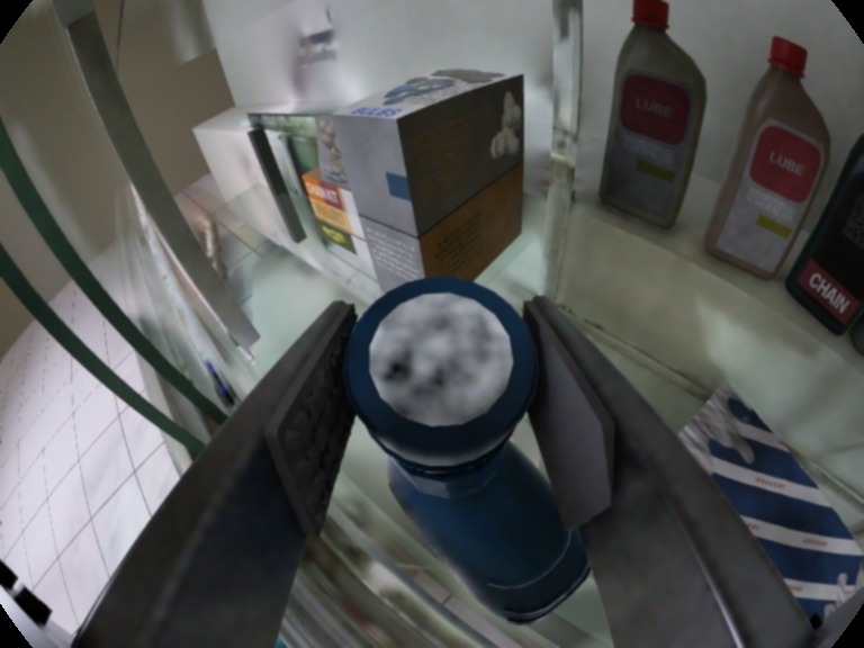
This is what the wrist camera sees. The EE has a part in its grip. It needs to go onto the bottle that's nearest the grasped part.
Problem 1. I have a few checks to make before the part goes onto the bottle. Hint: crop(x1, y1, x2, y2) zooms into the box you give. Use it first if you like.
crop(290, 270, 580, 560)
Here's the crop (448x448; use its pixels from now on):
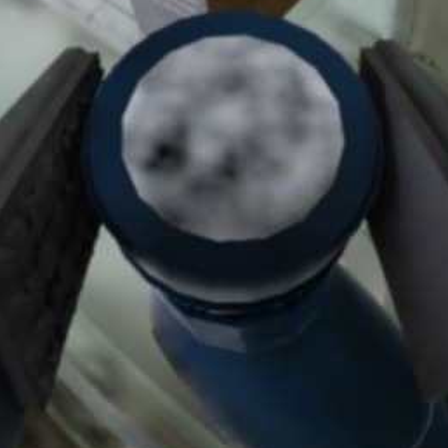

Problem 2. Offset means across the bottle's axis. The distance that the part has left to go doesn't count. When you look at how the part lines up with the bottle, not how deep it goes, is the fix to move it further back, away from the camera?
No

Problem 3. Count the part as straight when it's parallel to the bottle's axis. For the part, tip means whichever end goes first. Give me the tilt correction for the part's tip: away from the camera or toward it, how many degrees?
Toward the camera, 13.5°

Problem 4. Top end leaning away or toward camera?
toward

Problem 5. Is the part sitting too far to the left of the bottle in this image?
No

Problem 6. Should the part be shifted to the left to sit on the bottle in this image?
Yes

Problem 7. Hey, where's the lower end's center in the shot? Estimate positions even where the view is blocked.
(232, 188)

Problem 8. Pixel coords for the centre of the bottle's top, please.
(237, 230)

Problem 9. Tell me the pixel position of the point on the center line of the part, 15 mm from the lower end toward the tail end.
(232, 157)

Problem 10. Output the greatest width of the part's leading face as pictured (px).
248

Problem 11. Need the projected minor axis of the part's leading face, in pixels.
236

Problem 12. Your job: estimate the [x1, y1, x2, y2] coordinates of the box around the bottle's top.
[140, 147, 337, 325]

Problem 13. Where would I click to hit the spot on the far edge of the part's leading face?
(211, 78)

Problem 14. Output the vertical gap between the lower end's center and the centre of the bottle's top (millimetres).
10

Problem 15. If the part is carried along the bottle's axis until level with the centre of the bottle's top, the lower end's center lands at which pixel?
(237, 213)
